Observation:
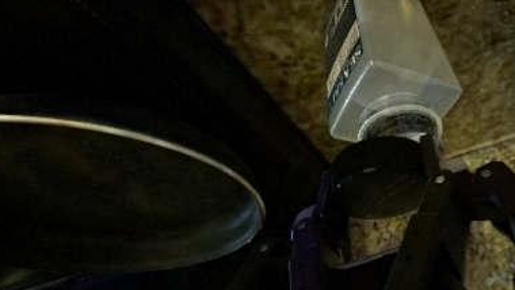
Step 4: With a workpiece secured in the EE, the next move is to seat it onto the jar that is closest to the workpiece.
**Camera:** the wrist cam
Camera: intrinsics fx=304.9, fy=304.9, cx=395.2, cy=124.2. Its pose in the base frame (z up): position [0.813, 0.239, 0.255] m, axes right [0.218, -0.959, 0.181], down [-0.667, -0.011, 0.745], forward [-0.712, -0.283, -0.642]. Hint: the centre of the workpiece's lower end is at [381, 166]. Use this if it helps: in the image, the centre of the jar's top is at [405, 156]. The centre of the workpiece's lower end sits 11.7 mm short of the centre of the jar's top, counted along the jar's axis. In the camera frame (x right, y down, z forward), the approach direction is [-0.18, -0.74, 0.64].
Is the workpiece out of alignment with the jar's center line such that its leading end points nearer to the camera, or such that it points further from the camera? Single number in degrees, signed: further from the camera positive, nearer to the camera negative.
0

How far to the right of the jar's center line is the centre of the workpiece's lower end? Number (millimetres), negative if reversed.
-15.2

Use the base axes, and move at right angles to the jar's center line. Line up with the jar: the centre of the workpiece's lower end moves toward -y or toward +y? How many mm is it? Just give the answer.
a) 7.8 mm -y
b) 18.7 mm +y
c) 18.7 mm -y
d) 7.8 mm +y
c

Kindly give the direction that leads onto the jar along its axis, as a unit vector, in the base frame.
[0.00, 0.00, -1.00]

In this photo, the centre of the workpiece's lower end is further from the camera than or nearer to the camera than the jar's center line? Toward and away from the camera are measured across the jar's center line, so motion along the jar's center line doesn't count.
nearer

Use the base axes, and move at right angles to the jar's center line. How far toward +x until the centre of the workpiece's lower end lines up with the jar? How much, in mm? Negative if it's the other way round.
-7.3

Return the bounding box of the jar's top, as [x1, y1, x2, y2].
[366, 130, 444, 177]

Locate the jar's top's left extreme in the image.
[366, 164]

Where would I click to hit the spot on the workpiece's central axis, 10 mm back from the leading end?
[383, 181]

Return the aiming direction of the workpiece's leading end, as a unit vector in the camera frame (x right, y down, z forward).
[-0.15, -0.75, 0.64]

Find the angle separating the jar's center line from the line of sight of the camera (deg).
56°

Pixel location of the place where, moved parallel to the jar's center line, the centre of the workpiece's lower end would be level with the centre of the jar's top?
[378, 149]
